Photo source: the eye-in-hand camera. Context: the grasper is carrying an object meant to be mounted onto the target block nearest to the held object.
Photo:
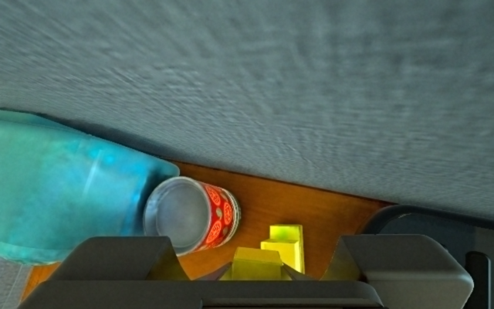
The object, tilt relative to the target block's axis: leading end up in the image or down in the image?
Up
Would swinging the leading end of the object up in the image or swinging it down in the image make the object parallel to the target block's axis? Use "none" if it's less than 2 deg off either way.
Down
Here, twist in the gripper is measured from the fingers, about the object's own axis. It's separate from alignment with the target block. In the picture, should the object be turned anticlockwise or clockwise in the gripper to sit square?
anticlockwise
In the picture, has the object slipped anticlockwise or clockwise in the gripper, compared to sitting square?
clockwise
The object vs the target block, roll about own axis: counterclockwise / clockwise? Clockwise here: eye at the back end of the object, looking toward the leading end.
Clockwise
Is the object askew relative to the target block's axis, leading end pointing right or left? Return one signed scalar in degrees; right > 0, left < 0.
-15.5
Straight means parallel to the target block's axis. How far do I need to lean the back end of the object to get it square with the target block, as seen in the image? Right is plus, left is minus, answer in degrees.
-15.5°
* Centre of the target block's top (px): [278, 262]
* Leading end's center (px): [256, 269]
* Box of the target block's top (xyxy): [260, 241, 297, 285]
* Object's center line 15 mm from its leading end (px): [256, 278]
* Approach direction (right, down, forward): [0.30, 0.26, 0.92]
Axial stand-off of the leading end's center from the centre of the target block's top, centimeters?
Unclear when looking along the axis: roughly 1.4 to 3.5 cm. A look from the side would help.
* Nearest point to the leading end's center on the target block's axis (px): [270, 270]
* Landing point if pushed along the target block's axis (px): [266, 262]
